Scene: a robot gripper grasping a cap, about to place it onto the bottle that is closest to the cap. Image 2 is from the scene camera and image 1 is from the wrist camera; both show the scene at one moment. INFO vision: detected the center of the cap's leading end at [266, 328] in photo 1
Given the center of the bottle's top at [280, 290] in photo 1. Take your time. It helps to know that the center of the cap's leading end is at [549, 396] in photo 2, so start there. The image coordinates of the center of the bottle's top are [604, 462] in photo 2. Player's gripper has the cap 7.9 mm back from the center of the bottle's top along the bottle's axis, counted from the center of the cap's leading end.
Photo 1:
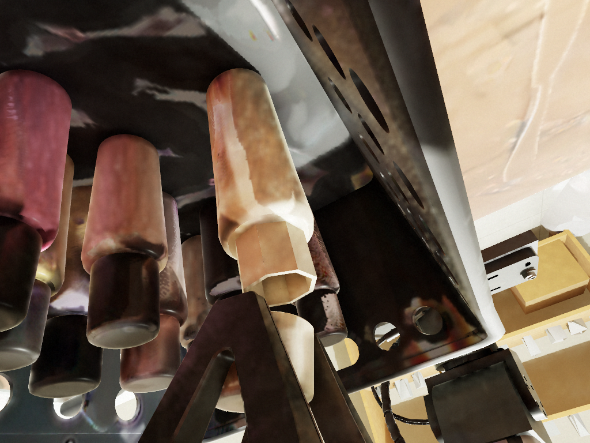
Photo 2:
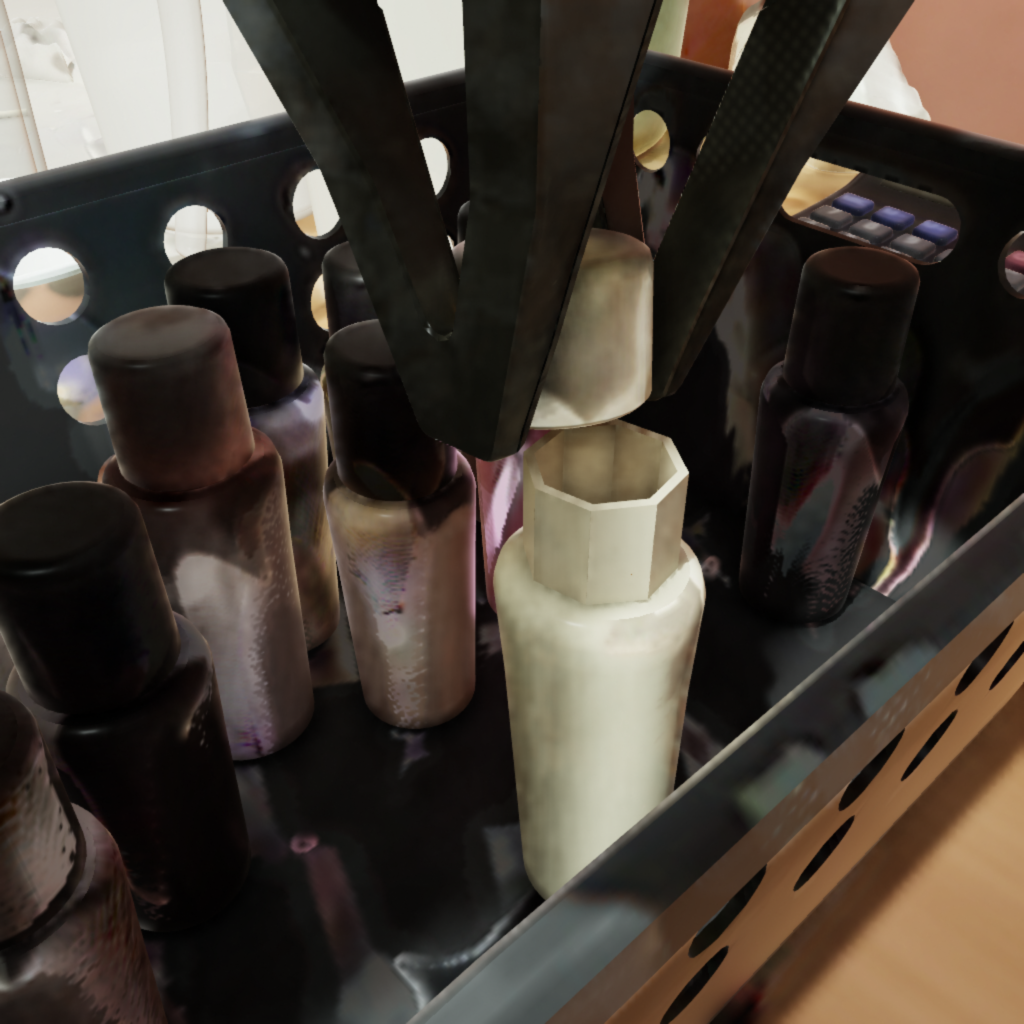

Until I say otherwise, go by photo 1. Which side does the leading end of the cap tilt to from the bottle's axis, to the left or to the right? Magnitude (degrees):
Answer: 12° right
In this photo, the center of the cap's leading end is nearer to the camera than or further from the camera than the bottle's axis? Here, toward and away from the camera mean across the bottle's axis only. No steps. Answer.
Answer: further
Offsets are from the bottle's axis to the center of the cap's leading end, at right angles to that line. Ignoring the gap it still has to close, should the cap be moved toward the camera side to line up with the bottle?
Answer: Yes
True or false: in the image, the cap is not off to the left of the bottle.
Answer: False
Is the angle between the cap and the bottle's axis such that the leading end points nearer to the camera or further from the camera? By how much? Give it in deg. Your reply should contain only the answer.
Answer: 3° further
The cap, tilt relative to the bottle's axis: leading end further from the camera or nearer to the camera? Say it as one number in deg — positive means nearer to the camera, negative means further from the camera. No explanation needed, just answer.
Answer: -3
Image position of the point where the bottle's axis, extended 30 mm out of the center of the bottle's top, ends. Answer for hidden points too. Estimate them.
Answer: [304, 400]
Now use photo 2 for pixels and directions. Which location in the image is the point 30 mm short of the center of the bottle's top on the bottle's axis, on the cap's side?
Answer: [617, 253]
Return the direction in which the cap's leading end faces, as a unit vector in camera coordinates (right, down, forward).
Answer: [0.02, 0.91, 0.41]
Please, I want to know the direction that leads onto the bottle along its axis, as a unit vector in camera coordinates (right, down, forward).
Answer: [0.00, 0.80, 0.60]
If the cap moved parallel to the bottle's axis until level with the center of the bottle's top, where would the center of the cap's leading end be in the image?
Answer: [548, 445]
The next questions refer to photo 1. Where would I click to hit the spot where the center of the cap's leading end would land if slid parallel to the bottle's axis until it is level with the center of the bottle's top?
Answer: [261, 303]
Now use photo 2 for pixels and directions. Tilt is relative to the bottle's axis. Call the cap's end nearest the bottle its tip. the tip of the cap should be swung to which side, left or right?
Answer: left
